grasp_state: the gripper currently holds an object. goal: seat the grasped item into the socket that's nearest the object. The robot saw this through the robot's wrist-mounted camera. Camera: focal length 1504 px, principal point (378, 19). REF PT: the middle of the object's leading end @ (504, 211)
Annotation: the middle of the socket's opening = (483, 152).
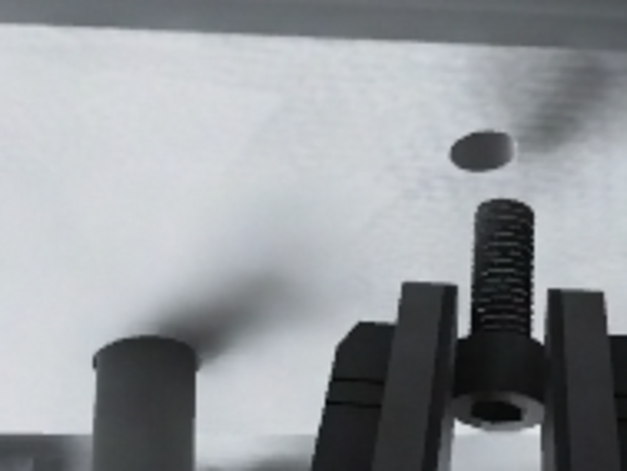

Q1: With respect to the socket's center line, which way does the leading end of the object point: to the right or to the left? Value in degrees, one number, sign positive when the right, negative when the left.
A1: 9
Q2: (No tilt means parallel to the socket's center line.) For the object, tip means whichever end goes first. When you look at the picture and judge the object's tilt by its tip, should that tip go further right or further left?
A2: The tip should go further left.
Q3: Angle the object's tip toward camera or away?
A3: away
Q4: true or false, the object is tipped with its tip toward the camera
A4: true
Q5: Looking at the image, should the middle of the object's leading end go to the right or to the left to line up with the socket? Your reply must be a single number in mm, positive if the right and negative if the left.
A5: -1.6
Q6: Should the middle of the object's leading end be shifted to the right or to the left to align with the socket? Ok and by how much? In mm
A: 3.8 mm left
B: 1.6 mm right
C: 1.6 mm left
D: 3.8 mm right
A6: C
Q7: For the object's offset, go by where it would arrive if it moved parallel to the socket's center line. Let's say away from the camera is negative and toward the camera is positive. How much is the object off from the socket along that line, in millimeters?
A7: -2.5 mm
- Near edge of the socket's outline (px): (480, 132)
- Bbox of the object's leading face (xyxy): [474, 196, 534, 226]
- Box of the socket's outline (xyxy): [450, 132, 517, 171]
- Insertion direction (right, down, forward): [-0.06, -0.75, 0.66]
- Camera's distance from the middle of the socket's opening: 20.3 cm
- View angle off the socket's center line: 54 degrees
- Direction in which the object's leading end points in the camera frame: [0.08, -0.79, 0.60]
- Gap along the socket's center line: 8.2 mm
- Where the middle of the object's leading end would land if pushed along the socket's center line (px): (497, 161)
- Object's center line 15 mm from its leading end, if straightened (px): (518, 311)
